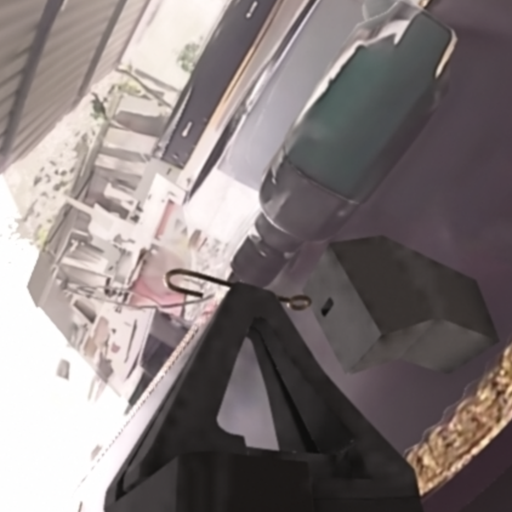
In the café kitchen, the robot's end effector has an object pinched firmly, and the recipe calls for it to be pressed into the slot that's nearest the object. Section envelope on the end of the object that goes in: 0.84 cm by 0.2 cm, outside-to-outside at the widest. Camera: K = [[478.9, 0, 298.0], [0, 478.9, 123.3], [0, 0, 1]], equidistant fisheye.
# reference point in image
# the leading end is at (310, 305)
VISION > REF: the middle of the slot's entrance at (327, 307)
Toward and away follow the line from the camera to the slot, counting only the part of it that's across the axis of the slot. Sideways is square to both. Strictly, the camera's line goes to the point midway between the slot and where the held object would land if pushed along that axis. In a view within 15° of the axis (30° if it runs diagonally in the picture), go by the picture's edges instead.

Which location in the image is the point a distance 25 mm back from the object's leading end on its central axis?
(242, 289)

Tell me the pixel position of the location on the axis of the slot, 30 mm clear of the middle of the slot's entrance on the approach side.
(249, 321)

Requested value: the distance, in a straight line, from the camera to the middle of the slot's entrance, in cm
17.2 cm

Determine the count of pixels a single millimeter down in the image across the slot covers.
2.8

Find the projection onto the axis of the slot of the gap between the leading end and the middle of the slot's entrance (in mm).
6.6

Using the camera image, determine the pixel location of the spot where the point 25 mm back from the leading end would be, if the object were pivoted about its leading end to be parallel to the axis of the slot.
(243, 316)

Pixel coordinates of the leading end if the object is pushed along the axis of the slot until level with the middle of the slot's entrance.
(326, 301)

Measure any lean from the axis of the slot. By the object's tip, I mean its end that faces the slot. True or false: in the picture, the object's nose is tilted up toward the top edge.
False

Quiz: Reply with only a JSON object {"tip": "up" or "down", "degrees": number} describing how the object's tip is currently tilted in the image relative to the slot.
{"tip": "down", "degrees": 20.8}

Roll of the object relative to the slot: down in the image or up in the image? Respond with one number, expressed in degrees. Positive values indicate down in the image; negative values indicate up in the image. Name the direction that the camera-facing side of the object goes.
0.6

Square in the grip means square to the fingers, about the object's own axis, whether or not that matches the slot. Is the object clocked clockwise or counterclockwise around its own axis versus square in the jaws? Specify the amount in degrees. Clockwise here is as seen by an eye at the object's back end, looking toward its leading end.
0.5 degrees clockwise

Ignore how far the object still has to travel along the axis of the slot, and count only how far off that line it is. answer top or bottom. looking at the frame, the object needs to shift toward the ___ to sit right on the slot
bottom
